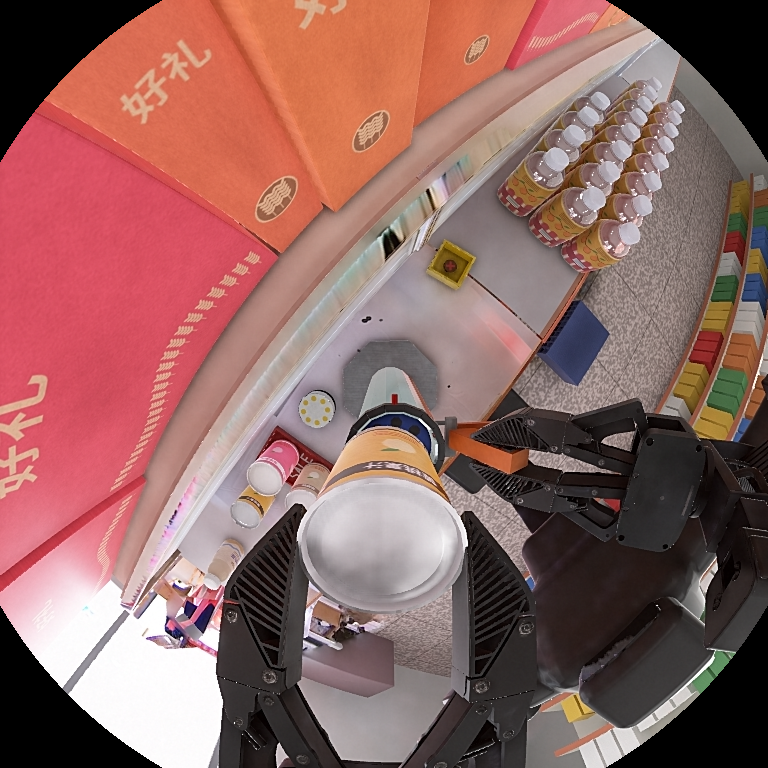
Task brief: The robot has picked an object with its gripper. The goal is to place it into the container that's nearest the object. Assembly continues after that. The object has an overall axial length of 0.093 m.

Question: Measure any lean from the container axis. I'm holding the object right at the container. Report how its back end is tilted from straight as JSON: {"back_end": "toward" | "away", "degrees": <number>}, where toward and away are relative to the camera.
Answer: {"back_end": "toward", "degrees": 7}
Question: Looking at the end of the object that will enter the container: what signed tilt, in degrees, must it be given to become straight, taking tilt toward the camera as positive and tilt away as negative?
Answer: 7°
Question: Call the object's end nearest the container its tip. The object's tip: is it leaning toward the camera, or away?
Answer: away
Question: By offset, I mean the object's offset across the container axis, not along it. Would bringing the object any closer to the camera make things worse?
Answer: Yes
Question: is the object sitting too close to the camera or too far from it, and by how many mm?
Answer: too close to the camera, 4 mm
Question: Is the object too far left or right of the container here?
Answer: left
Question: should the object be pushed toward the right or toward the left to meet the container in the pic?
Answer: toward the right
